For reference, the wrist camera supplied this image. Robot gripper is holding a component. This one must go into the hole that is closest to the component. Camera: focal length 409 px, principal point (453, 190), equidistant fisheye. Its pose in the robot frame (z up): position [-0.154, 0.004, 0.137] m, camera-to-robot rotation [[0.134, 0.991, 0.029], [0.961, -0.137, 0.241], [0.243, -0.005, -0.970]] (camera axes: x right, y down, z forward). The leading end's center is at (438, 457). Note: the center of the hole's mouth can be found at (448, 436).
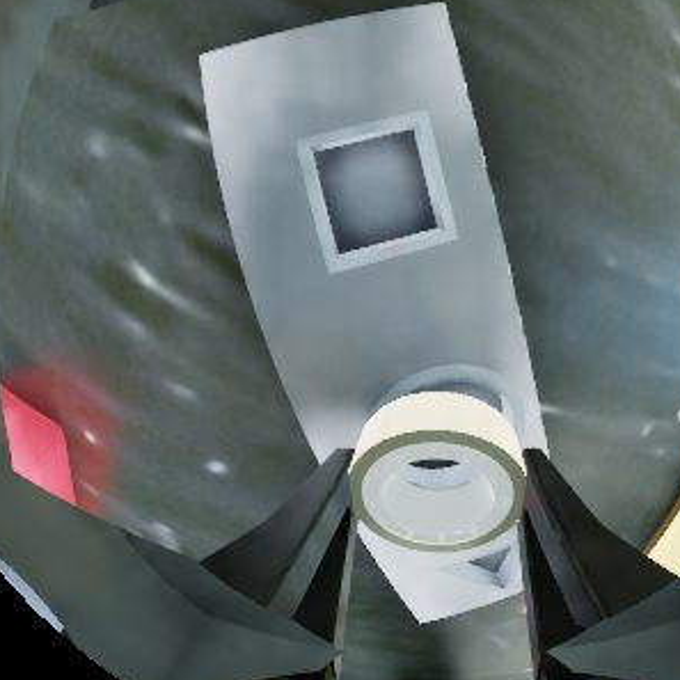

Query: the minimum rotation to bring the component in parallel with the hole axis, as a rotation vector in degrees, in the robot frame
[-13, 2, 0]
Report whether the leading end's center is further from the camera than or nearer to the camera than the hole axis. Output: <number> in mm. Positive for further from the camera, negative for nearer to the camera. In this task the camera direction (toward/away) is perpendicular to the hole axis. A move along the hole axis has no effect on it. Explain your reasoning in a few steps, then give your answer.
Leading end at (438, 457), hole at (448, 436)
Gap along the axis ≈ 18.8 mm
Pushed straight in, it lands at (425, 422)
Its miss has a component of 21.4 px nearer to the camera
Scale that way ≈ 2.57 px/mm
Offset = 21.4 / 2.57 = 8.3 mm
Final answer: -8.3
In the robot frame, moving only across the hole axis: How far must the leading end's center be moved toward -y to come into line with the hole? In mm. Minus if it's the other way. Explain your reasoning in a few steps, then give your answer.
Move to the right ≈ 5.0 mm, along [-0.16, 0.99, 0.00]
Move further from the camera ≈ 8.3 mm, along [0.99, 0.16, 0.00]
y: 5.0 × 0.99 + 8.3 × 0.16 = 6.3 mm
Final answer: -6.3
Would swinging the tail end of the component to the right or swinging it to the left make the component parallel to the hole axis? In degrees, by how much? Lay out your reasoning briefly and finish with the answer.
Leading end at (438, 457)
10 mm back along its center line: (438, 480)
If it were straight, that would be at (447, 480)
The difference has a component of 9.1 px to the left
At about 4.12 px/mm, that's 9.1 / 4.12 = 2.2 mm
Its tail end leans asin(2.2 / 10) = 13° that way, so its leading end points to the right
Final answer: 13° right
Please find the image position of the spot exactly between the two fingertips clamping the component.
(438, 465)
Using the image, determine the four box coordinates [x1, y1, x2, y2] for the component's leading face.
[359, 390, 519, 511]
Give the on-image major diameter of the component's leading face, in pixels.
160
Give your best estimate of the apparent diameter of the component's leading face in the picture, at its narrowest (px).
120
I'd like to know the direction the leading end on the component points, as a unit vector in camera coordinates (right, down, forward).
[-0.01, 0.01, 1.00]
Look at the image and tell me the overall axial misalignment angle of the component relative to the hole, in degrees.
13
